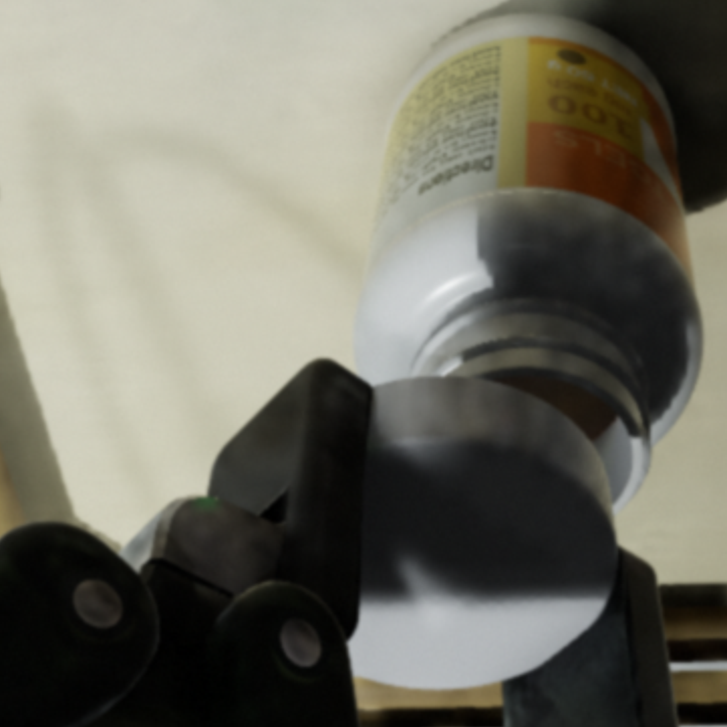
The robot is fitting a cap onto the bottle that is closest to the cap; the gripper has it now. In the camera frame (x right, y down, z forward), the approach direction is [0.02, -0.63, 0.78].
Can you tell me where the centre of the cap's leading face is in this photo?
(440,509)

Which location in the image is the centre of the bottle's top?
(526,461)

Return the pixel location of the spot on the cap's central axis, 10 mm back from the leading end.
(441,569)

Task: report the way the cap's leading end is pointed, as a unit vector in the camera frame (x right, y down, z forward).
[-0.05, -0.63, 0.78]

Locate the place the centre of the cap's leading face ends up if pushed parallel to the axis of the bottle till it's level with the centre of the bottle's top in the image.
(454,336)

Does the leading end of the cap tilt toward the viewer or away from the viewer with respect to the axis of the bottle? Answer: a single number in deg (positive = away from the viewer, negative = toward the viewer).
-0.2

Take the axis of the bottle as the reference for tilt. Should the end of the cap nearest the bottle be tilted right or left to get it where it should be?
right

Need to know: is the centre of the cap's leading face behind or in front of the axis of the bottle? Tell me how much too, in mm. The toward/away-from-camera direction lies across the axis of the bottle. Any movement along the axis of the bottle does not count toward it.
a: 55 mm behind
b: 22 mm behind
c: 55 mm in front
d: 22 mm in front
d

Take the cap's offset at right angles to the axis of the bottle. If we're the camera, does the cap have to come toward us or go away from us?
away from us
